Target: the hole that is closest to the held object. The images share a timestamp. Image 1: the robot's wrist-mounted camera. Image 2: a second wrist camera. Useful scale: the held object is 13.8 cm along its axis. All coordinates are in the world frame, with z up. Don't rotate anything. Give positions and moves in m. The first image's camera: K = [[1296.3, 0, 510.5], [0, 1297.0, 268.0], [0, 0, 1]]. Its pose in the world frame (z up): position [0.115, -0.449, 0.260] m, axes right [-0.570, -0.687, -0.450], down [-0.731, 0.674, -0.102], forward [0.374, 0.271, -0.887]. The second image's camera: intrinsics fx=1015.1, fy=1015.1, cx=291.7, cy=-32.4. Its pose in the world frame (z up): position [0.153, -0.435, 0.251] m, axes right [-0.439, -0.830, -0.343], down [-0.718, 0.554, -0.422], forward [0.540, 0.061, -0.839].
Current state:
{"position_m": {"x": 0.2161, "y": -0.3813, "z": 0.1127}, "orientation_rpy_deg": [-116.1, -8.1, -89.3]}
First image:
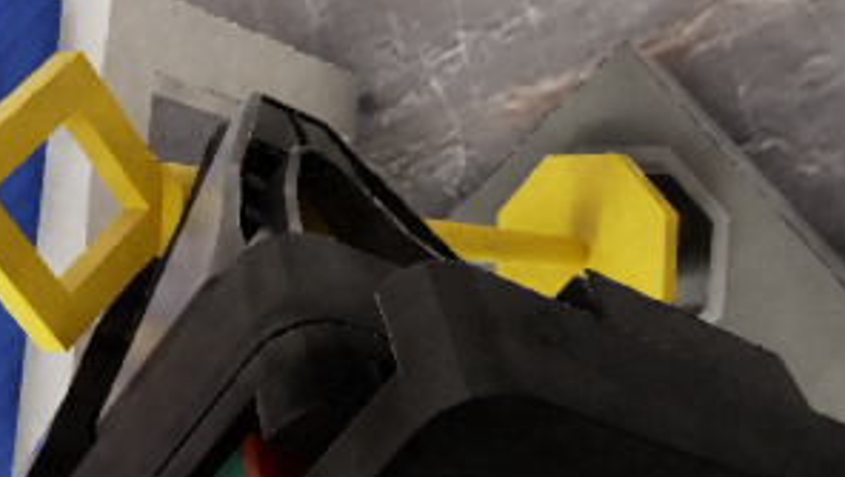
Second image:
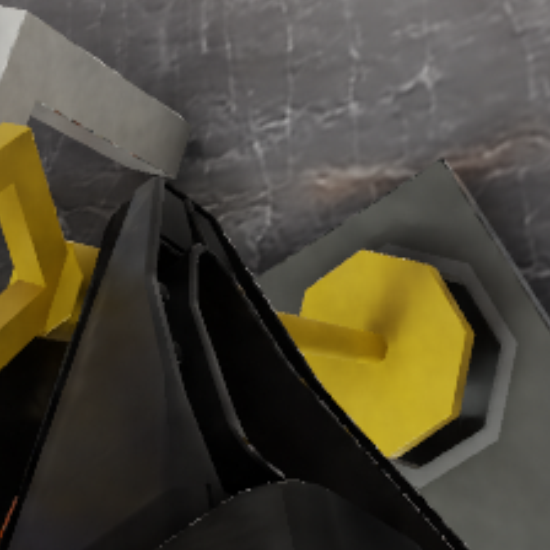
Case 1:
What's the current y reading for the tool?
-0.3813
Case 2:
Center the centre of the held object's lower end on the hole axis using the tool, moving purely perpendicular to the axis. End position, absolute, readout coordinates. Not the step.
{"x": 0.2136, "y": -0.3831, "z": 0.1127}
